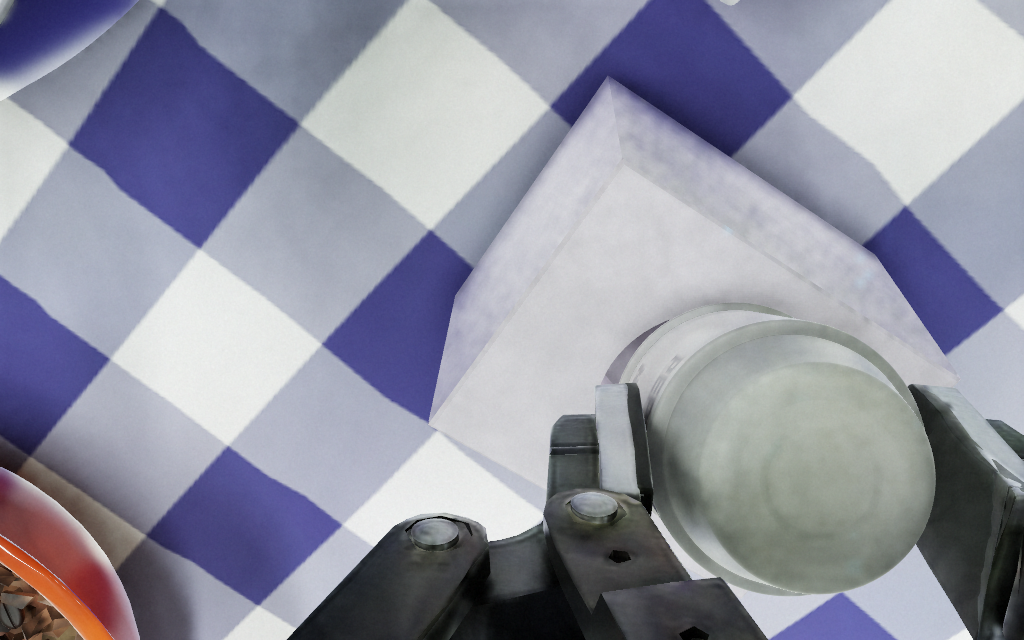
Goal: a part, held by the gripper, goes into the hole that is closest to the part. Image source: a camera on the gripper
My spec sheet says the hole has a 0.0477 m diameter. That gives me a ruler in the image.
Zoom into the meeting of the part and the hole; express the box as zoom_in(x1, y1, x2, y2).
zoom_in(400, 70, 970, 640)
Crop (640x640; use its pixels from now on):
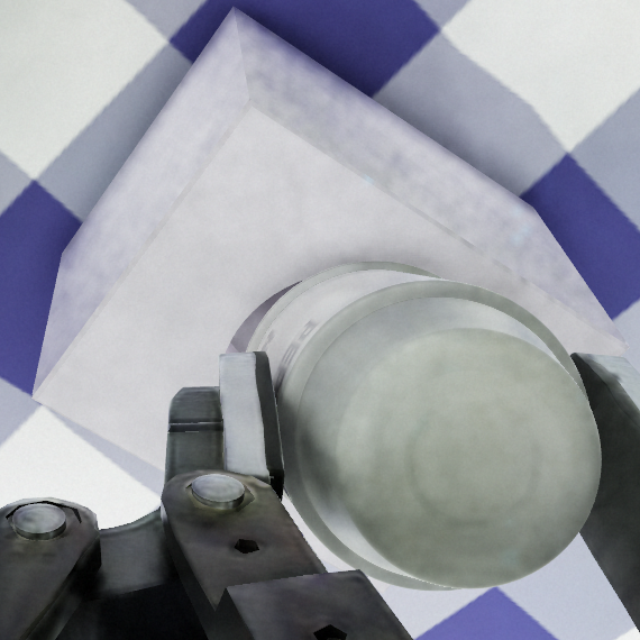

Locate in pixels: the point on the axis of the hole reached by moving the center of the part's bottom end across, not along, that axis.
[359, 426]

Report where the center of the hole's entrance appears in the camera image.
[349, 387]

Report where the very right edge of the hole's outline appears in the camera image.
[481, 356]

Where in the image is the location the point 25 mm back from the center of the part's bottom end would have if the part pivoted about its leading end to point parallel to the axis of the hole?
[398, 485]

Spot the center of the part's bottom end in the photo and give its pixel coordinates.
[373, 395]

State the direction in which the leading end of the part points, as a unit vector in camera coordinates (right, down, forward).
[0.06, 0.00, 1.00]

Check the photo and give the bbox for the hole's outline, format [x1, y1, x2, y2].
[219, 270, 483, 492]

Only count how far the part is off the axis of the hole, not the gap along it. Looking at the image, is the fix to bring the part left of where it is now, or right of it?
The fix is to bring it left.

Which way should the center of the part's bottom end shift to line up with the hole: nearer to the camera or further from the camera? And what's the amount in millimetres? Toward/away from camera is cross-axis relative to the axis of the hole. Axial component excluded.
further, 5 mm

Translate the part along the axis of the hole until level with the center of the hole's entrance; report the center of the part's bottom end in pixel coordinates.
[362, 357]

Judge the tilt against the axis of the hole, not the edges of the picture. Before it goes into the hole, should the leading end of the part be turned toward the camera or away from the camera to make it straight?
toward

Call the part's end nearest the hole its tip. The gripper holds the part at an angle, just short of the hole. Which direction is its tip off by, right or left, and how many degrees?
Left, 6 degrees

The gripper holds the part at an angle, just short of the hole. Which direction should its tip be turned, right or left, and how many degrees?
Right, 6 degrees

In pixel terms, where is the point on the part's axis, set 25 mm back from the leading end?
[399, 412]

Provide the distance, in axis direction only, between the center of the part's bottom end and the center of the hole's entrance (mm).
13 mm
